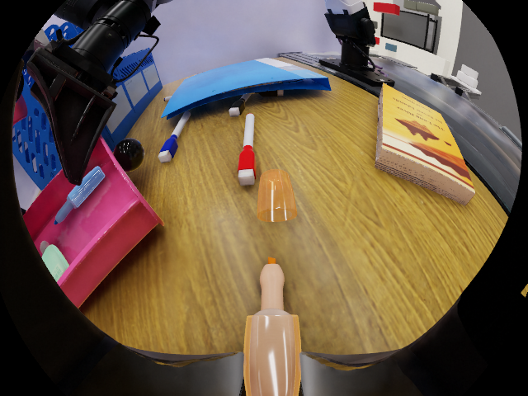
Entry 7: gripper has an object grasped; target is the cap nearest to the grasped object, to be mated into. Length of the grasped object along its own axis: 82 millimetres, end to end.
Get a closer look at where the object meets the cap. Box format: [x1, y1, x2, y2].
[180, 140, 360, 320]
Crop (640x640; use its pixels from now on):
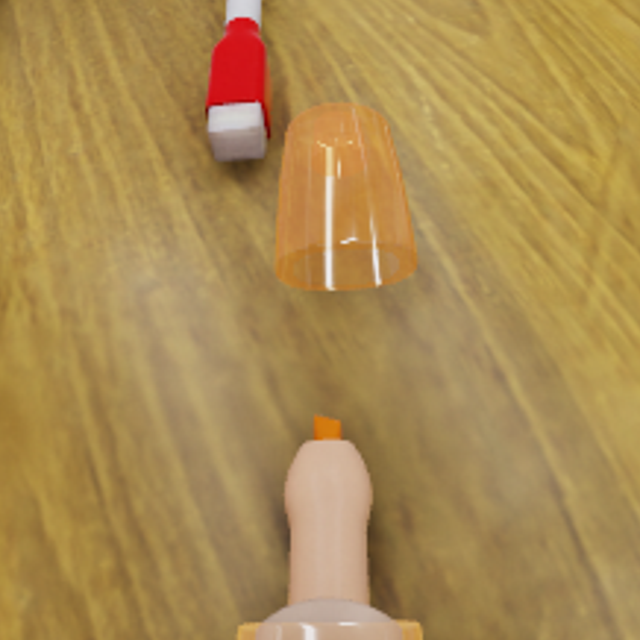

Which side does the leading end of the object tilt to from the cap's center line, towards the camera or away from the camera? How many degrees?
Away, 2°

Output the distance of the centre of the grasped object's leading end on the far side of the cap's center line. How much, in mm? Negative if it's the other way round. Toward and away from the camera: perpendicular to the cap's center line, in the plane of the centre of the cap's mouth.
2.5

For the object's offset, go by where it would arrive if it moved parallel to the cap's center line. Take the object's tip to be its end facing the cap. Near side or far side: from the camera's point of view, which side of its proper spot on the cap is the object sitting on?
Far side

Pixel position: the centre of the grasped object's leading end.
[326, 415]

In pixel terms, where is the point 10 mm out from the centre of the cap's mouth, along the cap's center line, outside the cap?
[349, 317]

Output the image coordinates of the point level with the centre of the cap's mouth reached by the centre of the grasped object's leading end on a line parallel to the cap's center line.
[322, 277]
